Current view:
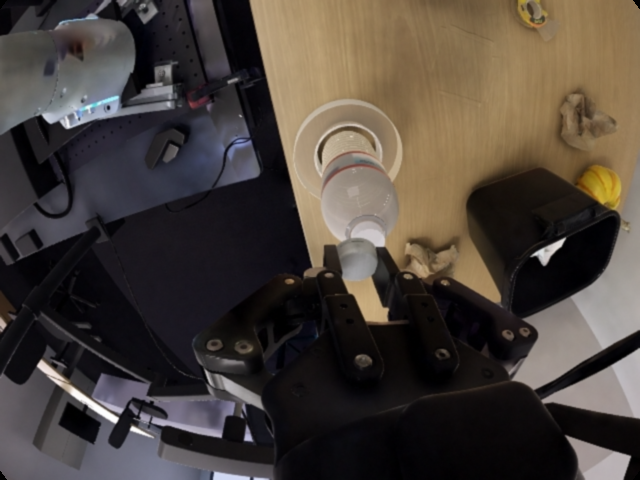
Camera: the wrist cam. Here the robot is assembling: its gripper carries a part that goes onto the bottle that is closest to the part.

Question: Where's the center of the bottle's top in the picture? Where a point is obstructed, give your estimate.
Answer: (368, 243)

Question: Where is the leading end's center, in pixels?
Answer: (354, 254)

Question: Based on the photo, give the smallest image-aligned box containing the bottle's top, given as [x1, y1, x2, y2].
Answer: [351, 229, 384, 256]

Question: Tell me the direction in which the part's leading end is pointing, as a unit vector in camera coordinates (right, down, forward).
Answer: [-0.01, -0.66, 0.75]

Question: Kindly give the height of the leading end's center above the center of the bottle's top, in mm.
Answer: 8.3 mm

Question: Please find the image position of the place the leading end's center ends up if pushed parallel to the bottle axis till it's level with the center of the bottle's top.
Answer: (353, 246)

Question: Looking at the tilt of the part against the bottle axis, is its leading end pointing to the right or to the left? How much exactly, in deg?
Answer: 0 degrees

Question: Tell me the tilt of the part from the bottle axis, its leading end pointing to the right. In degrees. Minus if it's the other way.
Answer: 0

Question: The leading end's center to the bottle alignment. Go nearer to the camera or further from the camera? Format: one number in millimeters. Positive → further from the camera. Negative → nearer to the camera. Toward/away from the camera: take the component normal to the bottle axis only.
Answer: -0.3

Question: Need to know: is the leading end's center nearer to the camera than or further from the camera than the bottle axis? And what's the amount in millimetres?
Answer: further, 0.3 mm

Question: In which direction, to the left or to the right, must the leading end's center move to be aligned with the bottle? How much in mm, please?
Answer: right, 9.9 mm

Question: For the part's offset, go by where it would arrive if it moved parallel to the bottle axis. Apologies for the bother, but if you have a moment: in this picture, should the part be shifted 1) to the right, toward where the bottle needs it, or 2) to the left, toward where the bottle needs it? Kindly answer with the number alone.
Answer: 1

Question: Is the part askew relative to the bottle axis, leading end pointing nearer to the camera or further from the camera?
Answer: nearer

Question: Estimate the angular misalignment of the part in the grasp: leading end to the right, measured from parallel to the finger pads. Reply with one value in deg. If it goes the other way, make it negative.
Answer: 0
